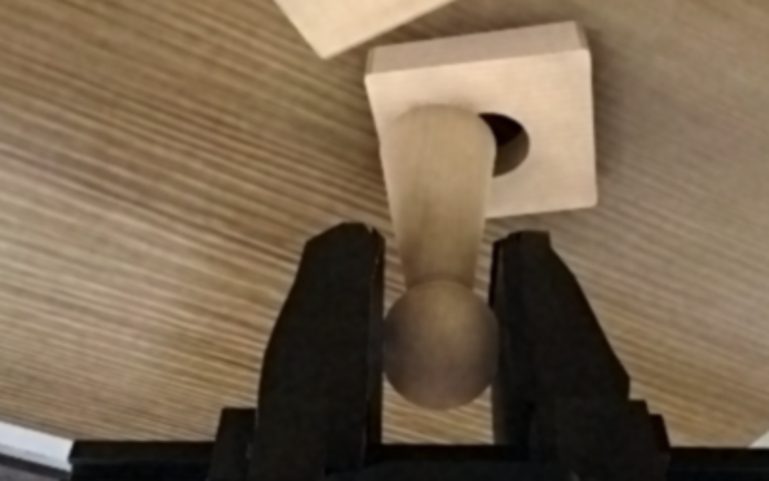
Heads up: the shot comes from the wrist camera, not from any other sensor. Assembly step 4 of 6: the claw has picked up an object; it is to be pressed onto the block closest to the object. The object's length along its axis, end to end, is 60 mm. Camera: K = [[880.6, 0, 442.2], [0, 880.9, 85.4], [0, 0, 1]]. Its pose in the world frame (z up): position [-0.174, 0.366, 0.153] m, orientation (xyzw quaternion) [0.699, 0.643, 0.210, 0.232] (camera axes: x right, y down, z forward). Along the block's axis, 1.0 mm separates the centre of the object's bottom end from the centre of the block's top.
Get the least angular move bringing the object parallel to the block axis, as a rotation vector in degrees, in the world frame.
[1, 0, 0]
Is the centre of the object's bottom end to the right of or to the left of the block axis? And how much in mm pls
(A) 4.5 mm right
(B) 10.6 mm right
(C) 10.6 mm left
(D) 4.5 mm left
C
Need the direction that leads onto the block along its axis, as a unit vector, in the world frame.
[0.00, 0.00, -1.00]
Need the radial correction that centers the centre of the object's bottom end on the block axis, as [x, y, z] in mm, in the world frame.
[0.7, 10.5, 0.0]
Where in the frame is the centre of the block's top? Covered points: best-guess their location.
(487, 145)
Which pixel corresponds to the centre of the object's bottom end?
(437, 148)
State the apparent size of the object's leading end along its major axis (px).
115 px
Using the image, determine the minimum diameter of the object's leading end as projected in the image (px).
88 px
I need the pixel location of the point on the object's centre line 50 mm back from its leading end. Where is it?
(440, 344)
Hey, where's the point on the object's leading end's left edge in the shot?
(380, 150)
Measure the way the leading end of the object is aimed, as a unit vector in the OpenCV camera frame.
[-0.01, -0.59, 0.81]
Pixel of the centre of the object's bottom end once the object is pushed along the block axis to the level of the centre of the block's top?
(437, 145)
